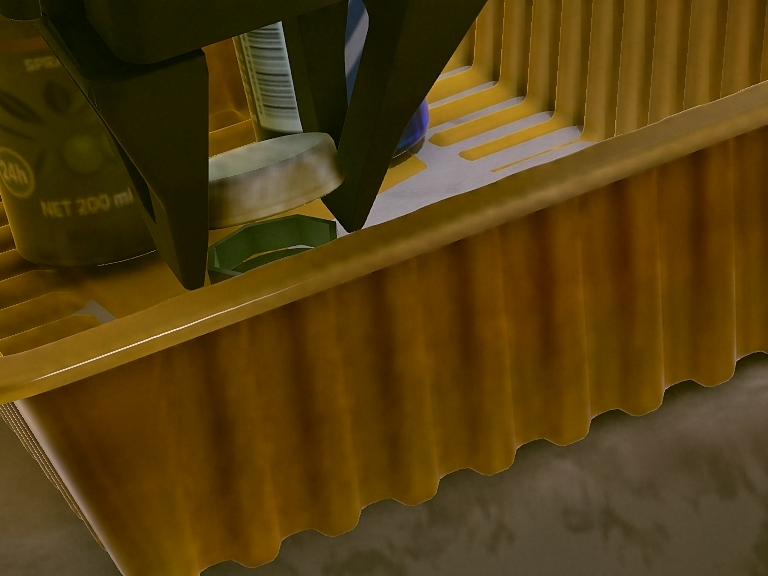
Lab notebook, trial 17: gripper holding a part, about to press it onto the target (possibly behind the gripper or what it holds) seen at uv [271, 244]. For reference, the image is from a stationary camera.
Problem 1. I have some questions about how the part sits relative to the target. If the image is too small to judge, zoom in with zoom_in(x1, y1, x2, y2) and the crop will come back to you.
zoom_in(150, 90, 400, 340)
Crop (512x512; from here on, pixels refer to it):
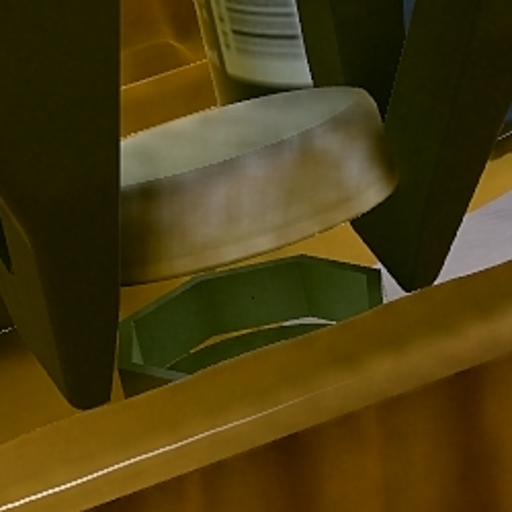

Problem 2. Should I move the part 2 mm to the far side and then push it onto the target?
No. Tilt the part's upper end 3.3° right and 11.2° to the near side, pivoting on its leading end. Then make that move, and guide it straight on.

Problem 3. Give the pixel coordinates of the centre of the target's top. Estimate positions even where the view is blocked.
[249, 316]

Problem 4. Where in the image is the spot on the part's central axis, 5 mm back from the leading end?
[218, 180]

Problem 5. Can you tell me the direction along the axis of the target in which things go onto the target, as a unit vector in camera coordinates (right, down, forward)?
[0.20, 0.89, 0.41]

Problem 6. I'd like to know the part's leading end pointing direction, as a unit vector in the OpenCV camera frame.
[0.28, 0.94, 0.22]

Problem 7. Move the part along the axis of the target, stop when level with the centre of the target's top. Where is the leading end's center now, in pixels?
[256, 324]
